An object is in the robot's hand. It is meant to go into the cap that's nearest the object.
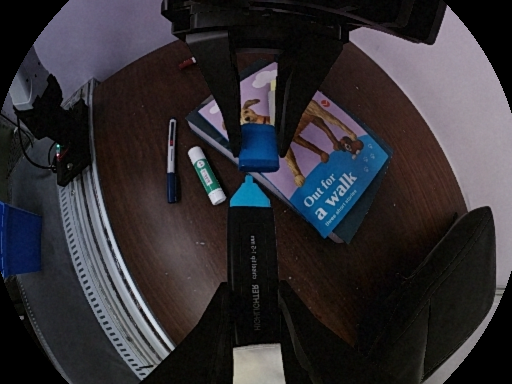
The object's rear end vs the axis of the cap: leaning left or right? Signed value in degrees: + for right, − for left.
0.8
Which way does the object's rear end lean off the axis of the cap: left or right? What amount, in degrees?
Right, 0.8°
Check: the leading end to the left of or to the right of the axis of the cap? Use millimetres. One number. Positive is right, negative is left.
-6.7
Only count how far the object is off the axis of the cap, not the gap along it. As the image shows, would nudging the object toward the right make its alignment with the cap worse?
No
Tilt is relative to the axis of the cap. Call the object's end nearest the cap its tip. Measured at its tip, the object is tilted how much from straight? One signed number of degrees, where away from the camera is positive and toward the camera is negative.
+17.7°
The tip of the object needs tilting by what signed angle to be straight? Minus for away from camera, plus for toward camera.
+17.7°
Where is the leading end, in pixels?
(249, 175)
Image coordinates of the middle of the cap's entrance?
(259, 169)
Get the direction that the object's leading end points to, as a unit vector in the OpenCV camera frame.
[-0.05, -0.86, 0.50]
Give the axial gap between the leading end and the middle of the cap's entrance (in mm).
4.0 mm
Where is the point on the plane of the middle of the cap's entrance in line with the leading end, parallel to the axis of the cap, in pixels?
(248, 169)
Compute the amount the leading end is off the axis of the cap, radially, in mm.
6.7 mm
